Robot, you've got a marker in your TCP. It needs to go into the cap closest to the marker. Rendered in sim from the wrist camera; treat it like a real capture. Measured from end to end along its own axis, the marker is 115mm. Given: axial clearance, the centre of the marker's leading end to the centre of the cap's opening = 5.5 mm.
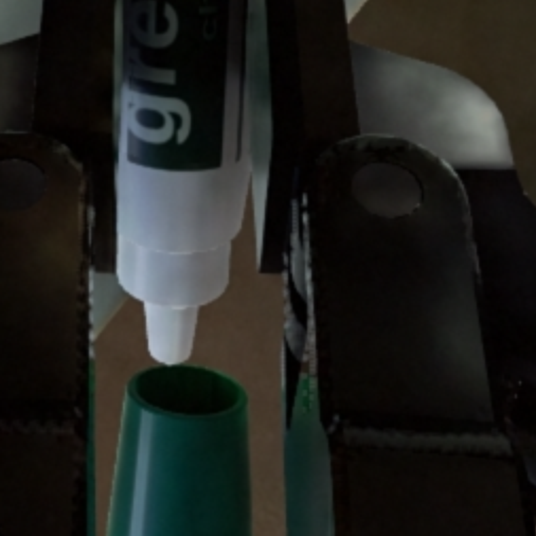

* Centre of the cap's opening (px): (186, 389)
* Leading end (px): (169, 365)
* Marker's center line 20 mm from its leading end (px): (174, 220)
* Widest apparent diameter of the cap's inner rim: 107 px
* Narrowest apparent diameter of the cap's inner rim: 48 px
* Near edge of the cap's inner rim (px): (186, 414)
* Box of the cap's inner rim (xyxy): [134, 366, 240, 415]
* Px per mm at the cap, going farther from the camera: 3.7
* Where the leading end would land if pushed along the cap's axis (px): (167, 406)
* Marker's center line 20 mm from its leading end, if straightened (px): (177, 207)
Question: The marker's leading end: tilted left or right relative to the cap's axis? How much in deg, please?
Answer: 1° right
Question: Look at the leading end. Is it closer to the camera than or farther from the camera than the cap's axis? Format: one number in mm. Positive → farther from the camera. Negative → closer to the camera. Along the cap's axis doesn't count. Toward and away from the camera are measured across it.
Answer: -5
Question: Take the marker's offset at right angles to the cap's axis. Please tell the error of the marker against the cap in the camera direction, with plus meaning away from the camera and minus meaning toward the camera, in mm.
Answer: -5 mm
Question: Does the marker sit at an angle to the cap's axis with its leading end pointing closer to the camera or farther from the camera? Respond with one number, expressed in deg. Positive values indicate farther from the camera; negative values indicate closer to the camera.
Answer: 11
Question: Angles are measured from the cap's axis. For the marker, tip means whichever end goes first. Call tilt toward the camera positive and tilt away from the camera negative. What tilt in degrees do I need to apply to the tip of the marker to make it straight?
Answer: +11°
